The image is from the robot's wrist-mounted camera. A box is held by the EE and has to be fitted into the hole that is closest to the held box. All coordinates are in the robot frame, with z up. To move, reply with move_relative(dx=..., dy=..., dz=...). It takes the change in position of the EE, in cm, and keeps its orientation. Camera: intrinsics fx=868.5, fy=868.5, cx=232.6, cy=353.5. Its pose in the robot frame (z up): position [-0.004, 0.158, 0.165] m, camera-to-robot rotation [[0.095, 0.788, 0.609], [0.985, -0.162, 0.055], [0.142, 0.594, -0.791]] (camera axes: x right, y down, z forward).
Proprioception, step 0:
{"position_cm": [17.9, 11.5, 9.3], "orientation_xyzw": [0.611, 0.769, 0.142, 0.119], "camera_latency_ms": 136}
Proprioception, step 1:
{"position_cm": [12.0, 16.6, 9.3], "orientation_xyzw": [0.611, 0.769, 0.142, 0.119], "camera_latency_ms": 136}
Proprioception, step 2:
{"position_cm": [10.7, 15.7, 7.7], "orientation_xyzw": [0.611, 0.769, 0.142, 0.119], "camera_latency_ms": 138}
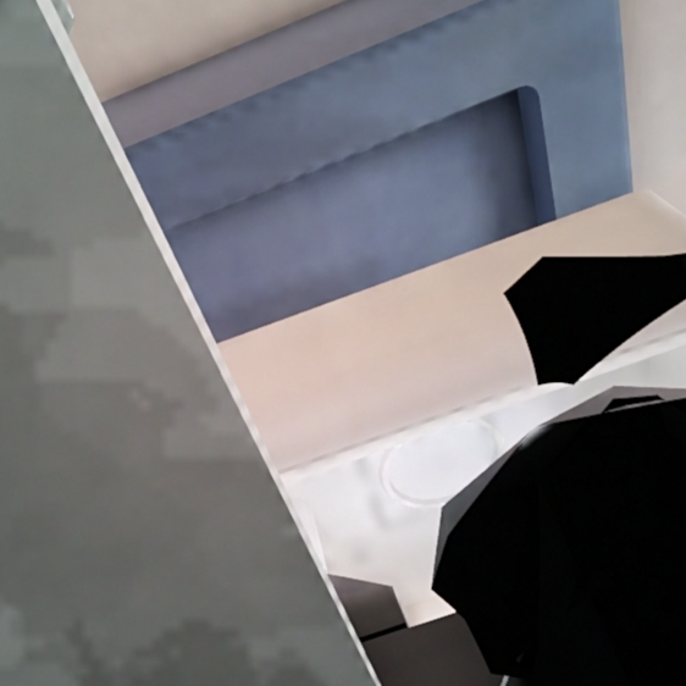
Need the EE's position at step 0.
[17.9, 11.5, 9.3]

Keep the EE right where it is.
move_relative(dx=0.0, dy=0.0, dz=0.0)

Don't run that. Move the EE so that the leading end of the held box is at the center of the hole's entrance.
move_relative(dx=-0.4, dy=-0.7, dz=-2.8)
